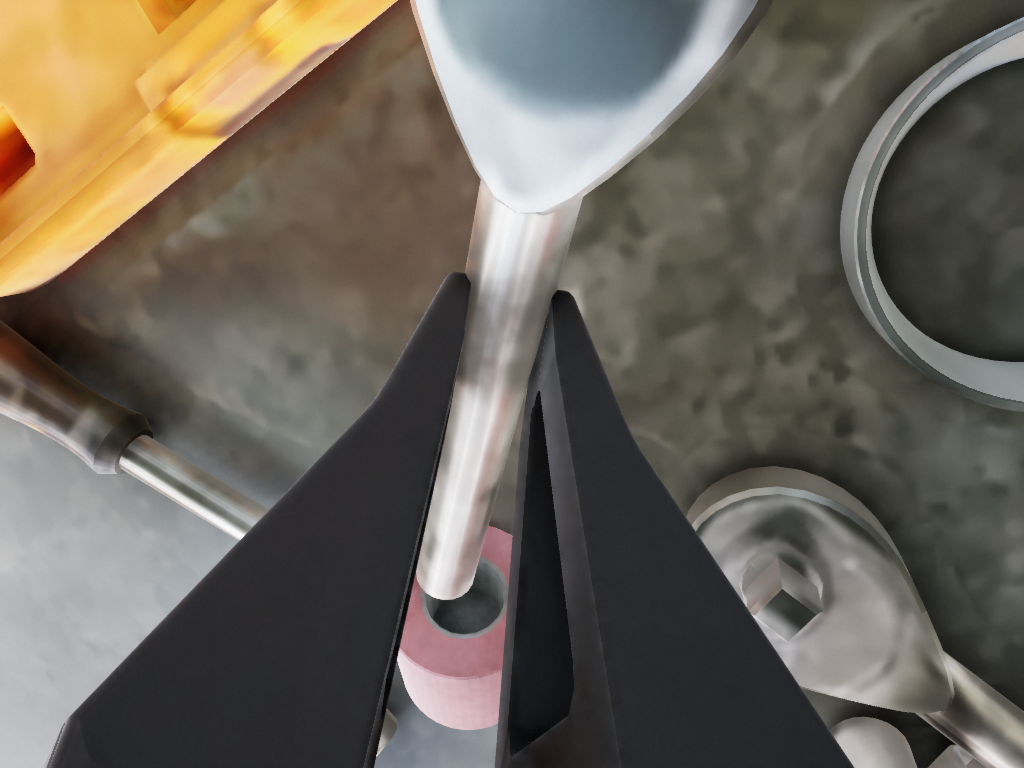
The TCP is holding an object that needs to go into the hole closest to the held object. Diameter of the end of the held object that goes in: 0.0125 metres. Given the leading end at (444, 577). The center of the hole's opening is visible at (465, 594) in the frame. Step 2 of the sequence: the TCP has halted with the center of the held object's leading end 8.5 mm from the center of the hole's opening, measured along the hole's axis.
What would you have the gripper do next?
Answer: Swing the object's back end 11 deg to the left and 5 deg nearer to the camera, pivoting on its leading end. Shift the object 0.0041 m to the right. Then guide it straight in.
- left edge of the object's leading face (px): (415, 578)
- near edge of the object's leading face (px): (447, 603)
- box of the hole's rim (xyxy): [425, 558, 504, 633]
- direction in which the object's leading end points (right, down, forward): [-0.18, 0.71, 0.68]
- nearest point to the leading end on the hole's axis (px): (463, 578)
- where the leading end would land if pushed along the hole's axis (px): (446, 593)
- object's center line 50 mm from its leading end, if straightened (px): (426, 448)
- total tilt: 12 deg
